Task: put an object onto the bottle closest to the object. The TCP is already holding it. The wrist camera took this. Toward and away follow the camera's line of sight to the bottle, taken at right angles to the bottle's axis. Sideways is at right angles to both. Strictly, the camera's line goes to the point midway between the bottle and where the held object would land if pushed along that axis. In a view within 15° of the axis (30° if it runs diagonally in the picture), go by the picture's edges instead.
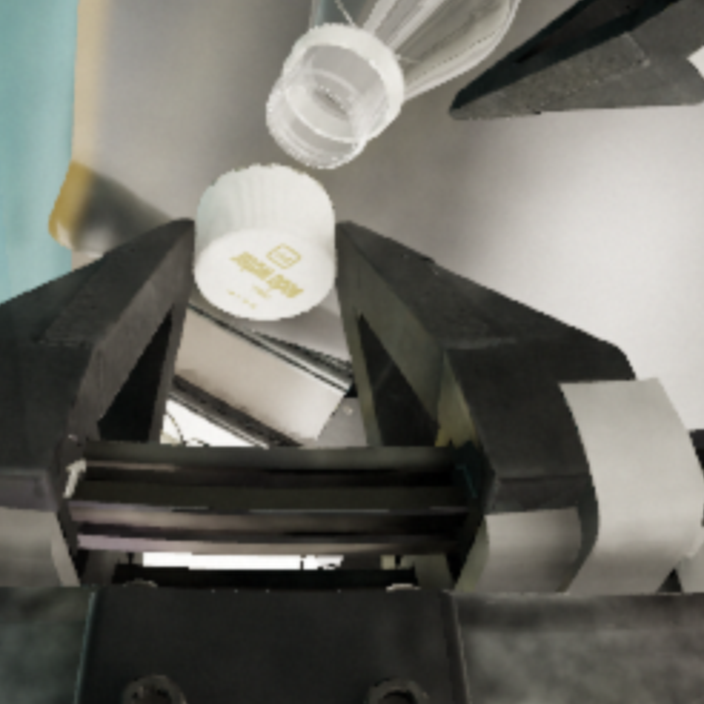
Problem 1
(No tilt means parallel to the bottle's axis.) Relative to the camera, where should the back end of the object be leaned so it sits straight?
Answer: Away from the camera
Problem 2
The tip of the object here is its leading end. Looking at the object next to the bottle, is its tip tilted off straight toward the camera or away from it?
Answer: Its tip is tilted off away from the camera.
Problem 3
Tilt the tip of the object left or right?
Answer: Right
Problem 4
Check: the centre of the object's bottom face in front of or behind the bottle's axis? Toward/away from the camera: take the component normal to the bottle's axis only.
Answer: behind
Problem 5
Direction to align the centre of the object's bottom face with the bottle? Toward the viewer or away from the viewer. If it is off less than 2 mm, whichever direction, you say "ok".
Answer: toward
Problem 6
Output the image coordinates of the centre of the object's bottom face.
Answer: [265, 216]
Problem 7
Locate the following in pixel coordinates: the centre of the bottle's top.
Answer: [311, 126]
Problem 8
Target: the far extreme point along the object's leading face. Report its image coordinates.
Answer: [239, 259]
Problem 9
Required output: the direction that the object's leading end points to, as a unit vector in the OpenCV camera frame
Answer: [0.00, -0.68, 0.73]
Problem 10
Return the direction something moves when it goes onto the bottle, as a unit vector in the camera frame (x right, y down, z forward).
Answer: [0.44, -0.62, 0.65]
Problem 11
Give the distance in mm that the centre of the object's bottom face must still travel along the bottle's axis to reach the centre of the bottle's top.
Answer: 24.8 mm
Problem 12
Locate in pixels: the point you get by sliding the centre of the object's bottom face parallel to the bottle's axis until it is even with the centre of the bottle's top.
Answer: [310, 152]
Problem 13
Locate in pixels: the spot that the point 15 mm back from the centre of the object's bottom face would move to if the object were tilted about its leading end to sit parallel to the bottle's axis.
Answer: [233, 260]
